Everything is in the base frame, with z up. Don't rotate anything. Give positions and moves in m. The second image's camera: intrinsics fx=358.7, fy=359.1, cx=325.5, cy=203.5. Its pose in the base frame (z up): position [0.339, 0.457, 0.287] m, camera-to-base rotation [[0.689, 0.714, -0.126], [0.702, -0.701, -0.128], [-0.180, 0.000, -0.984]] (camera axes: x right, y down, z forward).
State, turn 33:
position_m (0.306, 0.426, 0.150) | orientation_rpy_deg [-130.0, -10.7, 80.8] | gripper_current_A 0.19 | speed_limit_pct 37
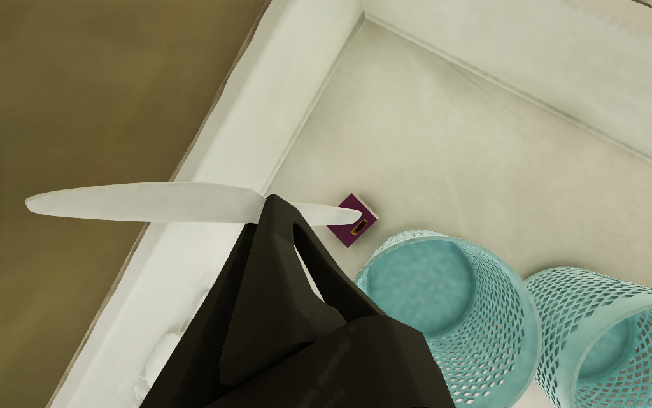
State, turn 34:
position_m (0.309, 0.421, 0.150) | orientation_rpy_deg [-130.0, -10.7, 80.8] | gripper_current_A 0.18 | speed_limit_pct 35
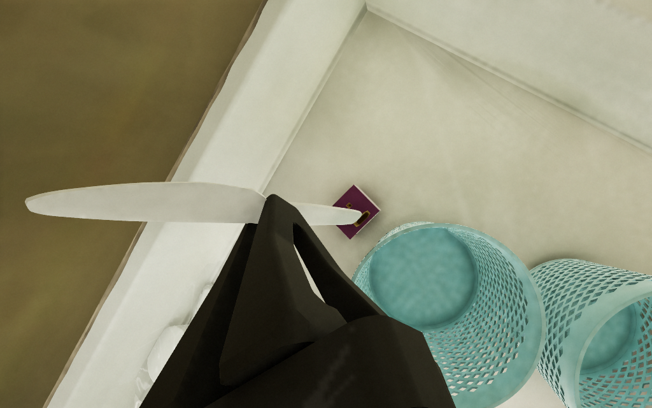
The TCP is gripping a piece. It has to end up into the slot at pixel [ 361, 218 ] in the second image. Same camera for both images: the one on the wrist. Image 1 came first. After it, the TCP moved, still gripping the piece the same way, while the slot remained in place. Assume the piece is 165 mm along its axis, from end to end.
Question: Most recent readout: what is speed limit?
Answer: 35%
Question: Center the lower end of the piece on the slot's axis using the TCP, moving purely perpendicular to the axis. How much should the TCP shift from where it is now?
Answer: (0.001, -0.002, 0.000)
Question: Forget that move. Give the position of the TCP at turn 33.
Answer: (0.306, 0.426, 0.150)
